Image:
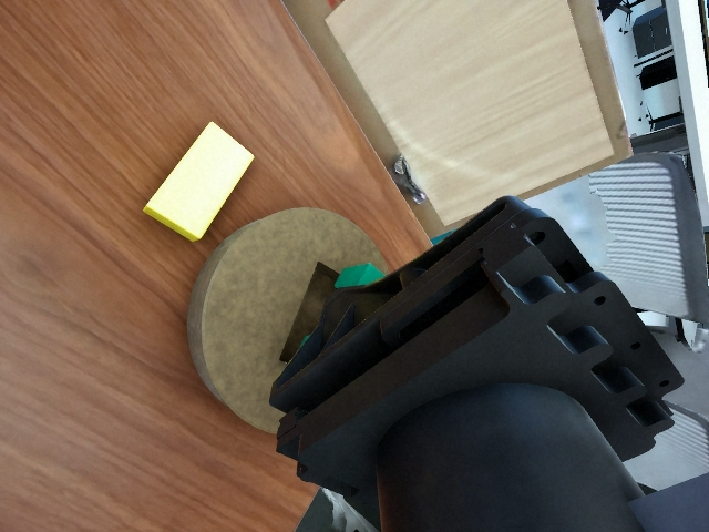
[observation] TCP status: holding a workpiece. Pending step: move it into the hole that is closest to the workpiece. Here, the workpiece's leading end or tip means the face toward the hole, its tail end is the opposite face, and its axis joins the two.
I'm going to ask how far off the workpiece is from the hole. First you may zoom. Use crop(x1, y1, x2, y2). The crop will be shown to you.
crop(230, 250, 430, 450)
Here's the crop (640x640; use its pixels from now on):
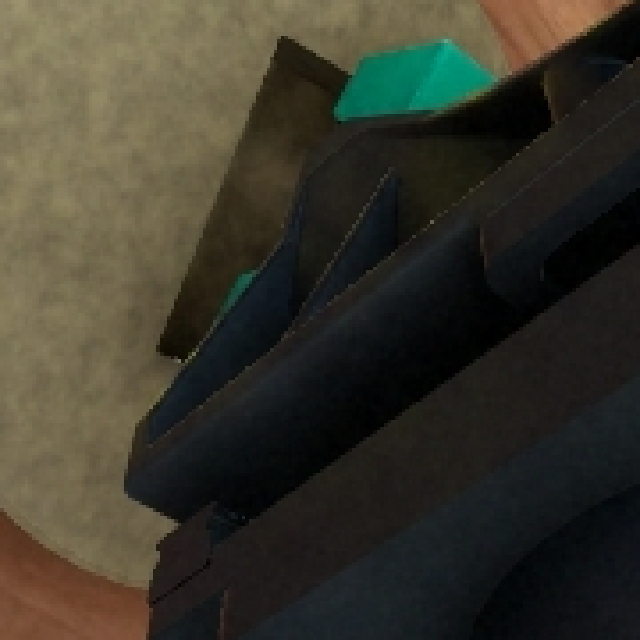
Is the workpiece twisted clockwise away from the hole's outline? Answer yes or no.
Yes
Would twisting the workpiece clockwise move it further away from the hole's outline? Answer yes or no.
Yes
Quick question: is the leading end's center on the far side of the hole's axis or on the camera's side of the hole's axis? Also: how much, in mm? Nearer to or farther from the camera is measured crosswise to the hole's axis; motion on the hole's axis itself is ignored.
6 mm to the far side
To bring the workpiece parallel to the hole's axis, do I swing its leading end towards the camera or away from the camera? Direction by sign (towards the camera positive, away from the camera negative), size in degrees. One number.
+8.2
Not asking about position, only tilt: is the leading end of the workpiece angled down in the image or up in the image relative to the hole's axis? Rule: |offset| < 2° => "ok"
ok
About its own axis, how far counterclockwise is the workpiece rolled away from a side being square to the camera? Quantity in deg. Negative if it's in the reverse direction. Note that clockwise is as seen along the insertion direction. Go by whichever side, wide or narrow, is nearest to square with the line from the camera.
-25.2
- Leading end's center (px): x=346, y=230
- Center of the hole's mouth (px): x=287, y=215
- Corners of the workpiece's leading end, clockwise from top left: x=362, y=54, x=469, y=136, x=329, y=416, x=200, y=342
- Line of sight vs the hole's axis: 33.6°
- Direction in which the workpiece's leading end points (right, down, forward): [-0.52, 0.10, 0.85]
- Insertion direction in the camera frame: [-0.63, 0.05, 0.77]
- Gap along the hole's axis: 11 mm
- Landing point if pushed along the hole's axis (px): x=313, y=226
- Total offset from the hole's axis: 6 mm
